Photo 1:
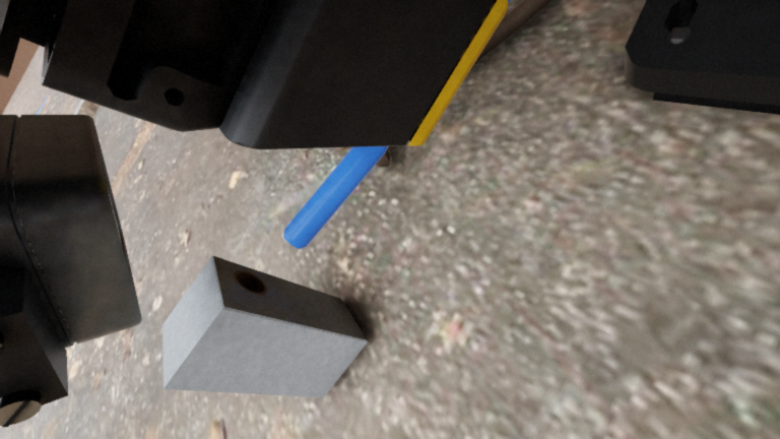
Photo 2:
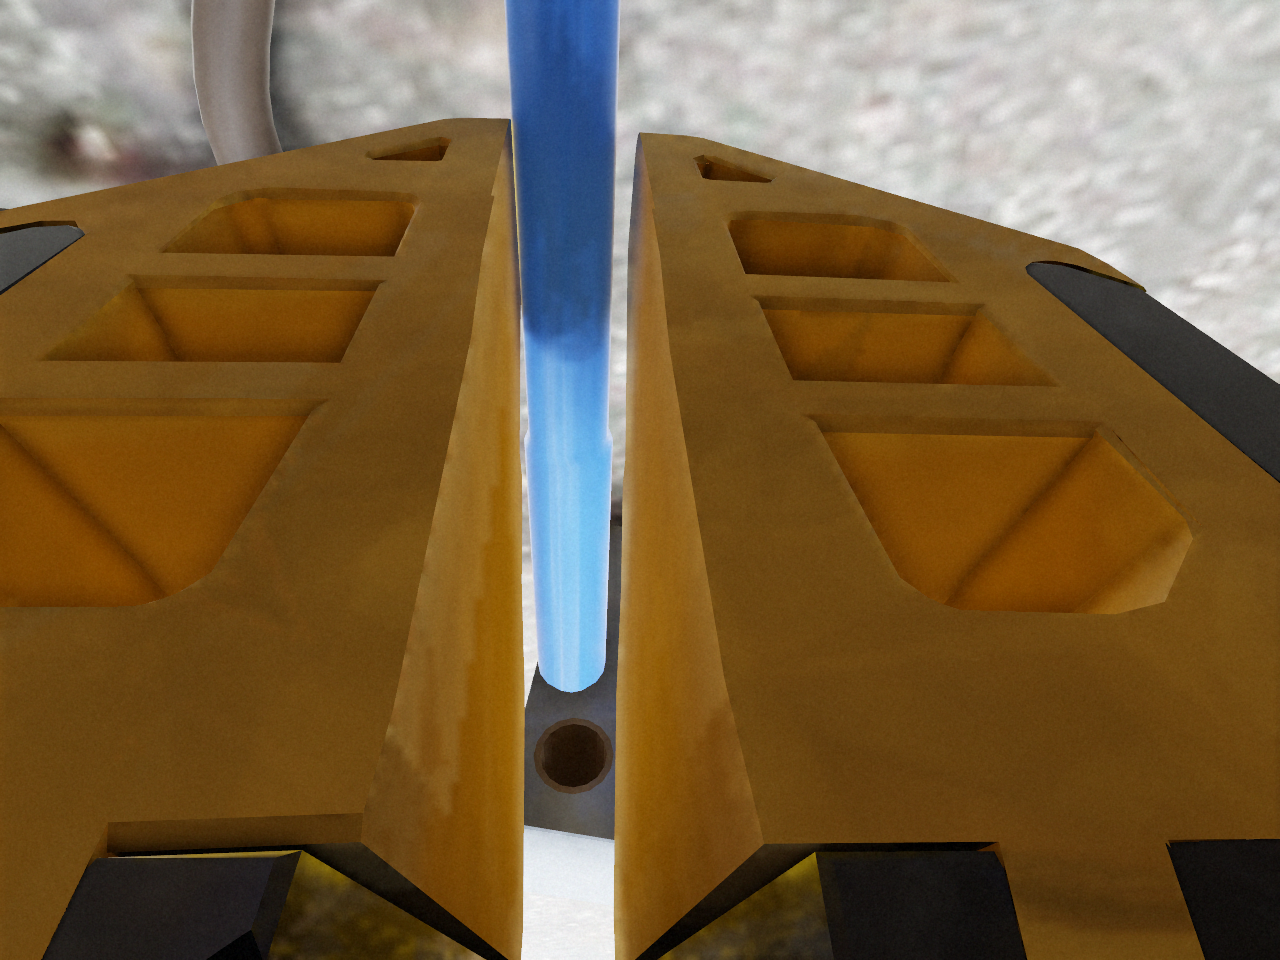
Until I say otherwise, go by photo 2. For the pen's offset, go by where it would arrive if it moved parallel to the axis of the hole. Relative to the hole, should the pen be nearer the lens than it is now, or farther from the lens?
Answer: Nearer
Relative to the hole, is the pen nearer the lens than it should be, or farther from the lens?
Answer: Farther
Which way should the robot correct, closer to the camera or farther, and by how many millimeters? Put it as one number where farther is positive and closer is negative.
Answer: -4 mm
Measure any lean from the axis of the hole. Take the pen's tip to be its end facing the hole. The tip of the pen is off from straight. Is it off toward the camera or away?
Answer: toward
